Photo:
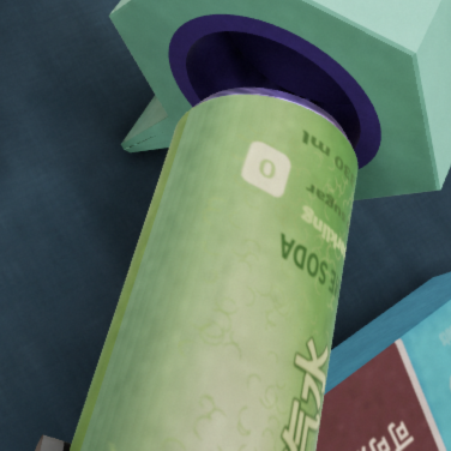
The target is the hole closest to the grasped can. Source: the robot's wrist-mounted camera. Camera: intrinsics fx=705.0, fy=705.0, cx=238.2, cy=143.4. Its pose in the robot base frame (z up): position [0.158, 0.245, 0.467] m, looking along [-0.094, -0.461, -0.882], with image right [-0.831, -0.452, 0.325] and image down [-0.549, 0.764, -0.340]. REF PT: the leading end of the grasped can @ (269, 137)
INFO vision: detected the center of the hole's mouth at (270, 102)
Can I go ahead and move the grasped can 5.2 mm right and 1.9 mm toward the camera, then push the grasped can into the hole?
Not yet. That move goes the wrong way. Swing the grasped can's back end 13.4° left and 6.0° away from the camera, pivoting on its leading end. Move the grasped can 5.2 mm left and 1.9 mm toward the camera. Then push it straight in.

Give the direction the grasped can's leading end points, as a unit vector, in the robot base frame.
[0.22, -0.97, -0.13]

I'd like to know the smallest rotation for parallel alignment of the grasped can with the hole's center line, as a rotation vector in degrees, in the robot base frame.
[-8, 0, -13]

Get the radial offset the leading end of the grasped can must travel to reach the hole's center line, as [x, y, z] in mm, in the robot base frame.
[5.4, 0.0, 1.2]

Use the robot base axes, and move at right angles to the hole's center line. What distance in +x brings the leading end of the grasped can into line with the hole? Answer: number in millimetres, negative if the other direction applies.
+5.4
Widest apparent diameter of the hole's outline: 193 px
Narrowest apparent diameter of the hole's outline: 102 px
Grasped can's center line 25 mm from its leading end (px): (252, 207)
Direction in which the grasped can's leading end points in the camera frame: [0.22, -0.81, 0.54]
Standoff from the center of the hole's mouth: 10.0 mm
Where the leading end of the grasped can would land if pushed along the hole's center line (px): (282, 113)
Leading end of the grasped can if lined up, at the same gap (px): (256, 126)
